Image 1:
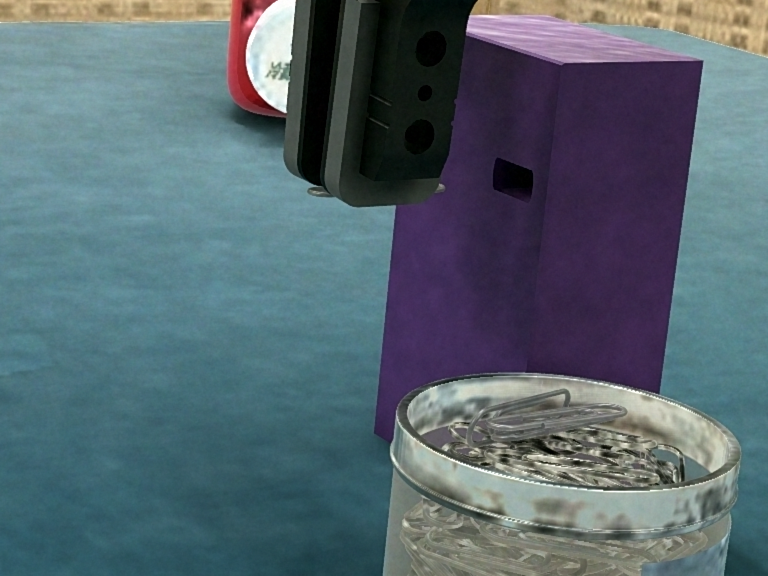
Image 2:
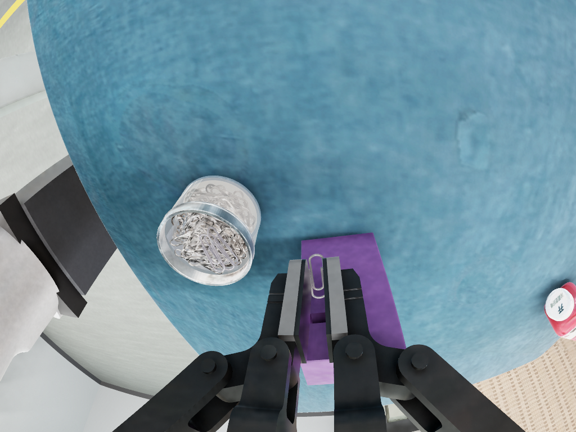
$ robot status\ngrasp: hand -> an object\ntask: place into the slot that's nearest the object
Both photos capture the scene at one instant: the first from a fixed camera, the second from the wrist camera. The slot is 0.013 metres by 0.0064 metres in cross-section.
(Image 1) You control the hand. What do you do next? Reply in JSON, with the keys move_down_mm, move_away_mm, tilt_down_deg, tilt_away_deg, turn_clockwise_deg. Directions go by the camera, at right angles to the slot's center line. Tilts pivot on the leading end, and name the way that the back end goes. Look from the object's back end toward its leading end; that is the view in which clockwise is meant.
{"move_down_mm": -0.5, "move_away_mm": -0.7, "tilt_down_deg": 0, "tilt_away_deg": 0, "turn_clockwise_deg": 3}
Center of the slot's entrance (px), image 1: (512, 180)
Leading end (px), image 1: (441, 186)
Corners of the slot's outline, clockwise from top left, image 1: (494, 156), (534, 171), (530, 204), (491, 188)
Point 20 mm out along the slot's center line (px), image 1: (427, 184)
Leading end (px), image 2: (320, 298)
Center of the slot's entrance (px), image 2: (321, 317)
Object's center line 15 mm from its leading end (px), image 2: (317, 277)
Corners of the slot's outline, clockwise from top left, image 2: (309, 313), (333, 311), (334, 321), (309, 323)
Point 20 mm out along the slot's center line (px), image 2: (318, 294)
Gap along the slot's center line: 16.2 mm
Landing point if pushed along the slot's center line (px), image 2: (322, 316)
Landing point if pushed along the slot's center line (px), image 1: (510, 182)
